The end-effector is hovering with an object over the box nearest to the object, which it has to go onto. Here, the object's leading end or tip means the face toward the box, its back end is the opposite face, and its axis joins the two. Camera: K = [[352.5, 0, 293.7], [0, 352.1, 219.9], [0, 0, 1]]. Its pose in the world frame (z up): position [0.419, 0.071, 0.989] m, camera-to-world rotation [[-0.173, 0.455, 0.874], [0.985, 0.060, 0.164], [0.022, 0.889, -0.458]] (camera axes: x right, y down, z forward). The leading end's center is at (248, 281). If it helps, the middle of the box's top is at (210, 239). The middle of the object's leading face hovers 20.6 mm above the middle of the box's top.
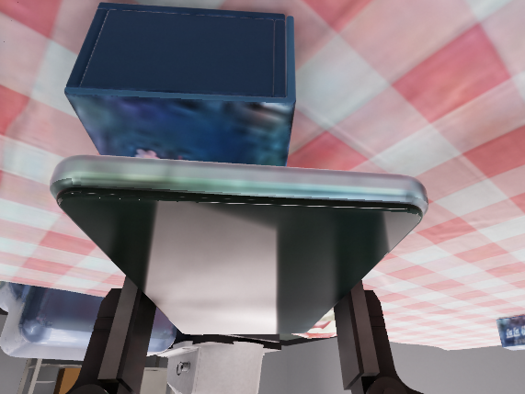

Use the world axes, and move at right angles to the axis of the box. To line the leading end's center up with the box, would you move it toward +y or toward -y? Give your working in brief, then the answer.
Move to the right ≈ -16.1 mm, along [0.01, 1.00, 0.00]
Move away from the viewer ≈ 8.7 mm, along [1.00, -0.01, 0.00]
y: -16.1 × 1.0 + 8.7 × -0.01 = -16.2 mm
=> -y
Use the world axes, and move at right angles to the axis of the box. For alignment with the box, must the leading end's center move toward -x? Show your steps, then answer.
Move to the right ≈ -16.1 mm, along [0.01, 1.00, 0.00]
Move away from the viewer ≈ 8.7 mm, along [1.00, -0.01, 0.00]
x: -16.1 × 0.01 + 8.7 × 1.0 = 8.5 mm
=> No
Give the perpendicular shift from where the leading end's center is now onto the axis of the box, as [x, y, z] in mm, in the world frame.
[8.4, -16.2, 0.0]
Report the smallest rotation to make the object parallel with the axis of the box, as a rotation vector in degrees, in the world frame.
[0, -1, 0]
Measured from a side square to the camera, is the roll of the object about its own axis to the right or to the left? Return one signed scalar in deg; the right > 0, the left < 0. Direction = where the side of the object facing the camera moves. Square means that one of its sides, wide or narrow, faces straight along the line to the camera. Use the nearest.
0
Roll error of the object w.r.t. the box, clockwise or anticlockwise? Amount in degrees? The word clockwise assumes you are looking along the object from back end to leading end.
1 degree clockwise
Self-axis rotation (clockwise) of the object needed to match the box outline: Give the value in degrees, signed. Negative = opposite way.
-1
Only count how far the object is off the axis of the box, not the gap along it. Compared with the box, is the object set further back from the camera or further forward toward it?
Further forward
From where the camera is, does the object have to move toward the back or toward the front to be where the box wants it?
back
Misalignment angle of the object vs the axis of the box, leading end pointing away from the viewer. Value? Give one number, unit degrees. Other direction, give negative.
-1
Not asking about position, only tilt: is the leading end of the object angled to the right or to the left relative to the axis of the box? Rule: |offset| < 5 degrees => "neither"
neither
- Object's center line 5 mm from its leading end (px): (247, 294)
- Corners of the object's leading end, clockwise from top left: (43, 146), (442, 169), (307, 320), (182, 320)
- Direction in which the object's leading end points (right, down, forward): [-0.02, -0.90, 0.44]
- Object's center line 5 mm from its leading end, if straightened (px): (247, 294)
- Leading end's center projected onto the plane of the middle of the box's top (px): (250, 233)
